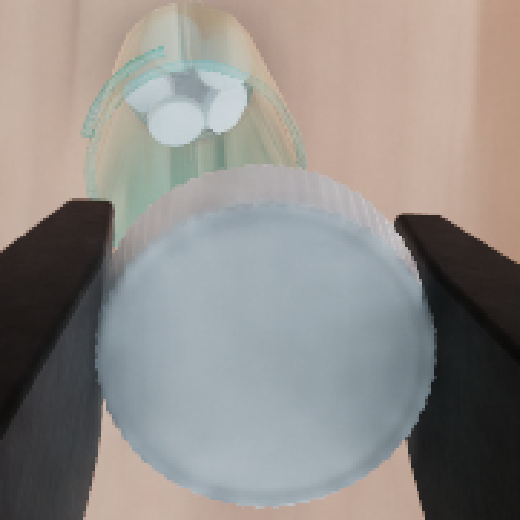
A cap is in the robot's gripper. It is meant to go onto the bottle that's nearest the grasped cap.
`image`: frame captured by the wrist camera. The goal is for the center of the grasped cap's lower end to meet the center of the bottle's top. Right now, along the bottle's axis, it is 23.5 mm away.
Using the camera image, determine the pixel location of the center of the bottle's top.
(196, 172)
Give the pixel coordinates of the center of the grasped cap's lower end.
(260, 312)
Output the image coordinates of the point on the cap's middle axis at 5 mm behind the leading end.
(264, 347)
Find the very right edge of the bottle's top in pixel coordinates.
(307, 156)
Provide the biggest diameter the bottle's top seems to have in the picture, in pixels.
225 px
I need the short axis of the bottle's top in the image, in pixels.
219 px
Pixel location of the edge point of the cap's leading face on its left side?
(100, 332)
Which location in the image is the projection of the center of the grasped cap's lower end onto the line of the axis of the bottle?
(201, 245)
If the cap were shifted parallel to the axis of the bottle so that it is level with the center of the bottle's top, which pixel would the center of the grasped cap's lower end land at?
(242, 225)
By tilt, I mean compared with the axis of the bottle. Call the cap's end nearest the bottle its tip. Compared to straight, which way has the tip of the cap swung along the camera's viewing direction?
Toward the camera
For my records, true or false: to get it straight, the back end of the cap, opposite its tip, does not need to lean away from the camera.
True
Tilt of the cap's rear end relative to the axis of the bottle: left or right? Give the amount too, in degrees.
Left, 2°
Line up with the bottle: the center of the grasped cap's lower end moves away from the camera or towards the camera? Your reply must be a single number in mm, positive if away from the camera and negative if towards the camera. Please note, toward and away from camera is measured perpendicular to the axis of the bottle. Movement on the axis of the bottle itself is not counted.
-6.1
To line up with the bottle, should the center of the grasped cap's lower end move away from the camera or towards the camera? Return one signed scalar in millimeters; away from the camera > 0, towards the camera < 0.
-6.1
